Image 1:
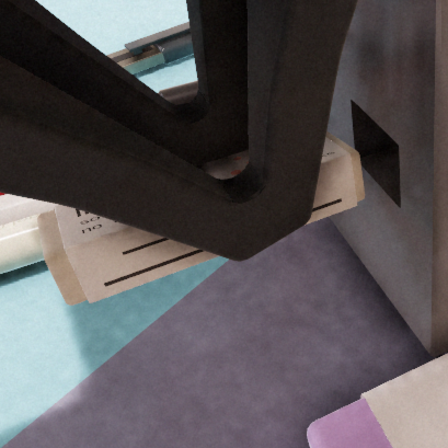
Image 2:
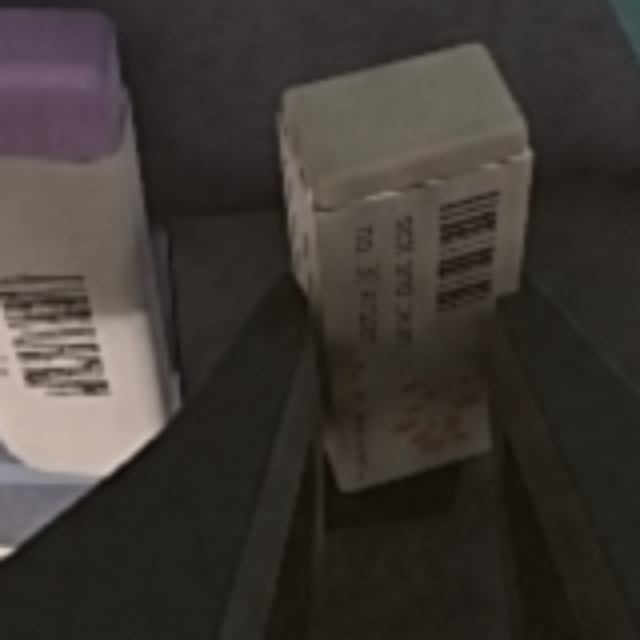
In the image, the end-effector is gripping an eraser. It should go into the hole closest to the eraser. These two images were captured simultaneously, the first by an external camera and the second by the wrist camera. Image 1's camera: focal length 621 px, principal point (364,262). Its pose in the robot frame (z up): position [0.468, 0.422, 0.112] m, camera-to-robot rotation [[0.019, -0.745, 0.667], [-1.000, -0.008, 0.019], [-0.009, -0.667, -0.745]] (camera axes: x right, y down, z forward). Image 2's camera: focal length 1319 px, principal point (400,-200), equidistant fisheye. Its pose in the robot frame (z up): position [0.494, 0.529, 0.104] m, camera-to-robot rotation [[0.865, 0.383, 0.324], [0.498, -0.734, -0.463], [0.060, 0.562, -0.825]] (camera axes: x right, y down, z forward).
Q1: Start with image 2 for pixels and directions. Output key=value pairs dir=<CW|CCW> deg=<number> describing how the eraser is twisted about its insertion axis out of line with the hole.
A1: dir=CCW deg=8
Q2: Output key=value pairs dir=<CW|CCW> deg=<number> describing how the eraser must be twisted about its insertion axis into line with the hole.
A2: dir=CW deg=8
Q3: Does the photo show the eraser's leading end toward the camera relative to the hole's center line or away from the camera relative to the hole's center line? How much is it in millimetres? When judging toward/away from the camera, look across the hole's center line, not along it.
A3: Away, 0.2 mm
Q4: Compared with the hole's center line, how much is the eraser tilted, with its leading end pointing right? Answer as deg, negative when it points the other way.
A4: 3
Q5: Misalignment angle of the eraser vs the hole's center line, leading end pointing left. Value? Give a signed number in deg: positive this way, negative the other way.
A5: -3
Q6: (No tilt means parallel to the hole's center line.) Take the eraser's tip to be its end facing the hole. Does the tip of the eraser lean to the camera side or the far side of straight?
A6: It leans to the far side, by 2°.
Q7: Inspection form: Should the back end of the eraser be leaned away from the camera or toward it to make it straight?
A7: The back end should be leaned 2° away from the camera.
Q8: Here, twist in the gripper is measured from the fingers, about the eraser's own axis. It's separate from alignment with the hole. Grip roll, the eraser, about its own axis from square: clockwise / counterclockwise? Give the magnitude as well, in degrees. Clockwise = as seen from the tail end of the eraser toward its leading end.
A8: Counterclockwise, 17°
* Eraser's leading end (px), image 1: (343,161)
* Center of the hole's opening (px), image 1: (375,152)
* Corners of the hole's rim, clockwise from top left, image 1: (350,98), (399,145), (400,209), (355,158)
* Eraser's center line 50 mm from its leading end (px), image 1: (57,257)
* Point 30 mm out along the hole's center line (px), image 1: (217,201)
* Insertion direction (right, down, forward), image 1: [0.90, -0.33, 0.28]
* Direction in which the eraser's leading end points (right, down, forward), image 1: [0.87, -0.35, 0.34]
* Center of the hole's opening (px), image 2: (397,464)
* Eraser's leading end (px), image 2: (404,435)
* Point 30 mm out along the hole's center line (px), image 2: (416,307)
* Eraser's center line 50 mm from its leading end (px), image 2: (403,115)
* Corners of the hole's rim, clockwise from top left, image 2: (294,421), (476,398), (504,505), (312,532)
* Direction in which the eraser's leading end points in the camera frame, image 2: [0.00, 0.81, 0.58]
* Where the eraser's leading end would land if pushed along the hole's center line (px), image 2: (401,462)
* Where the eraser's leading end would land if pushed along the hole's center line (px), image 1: (374,152)
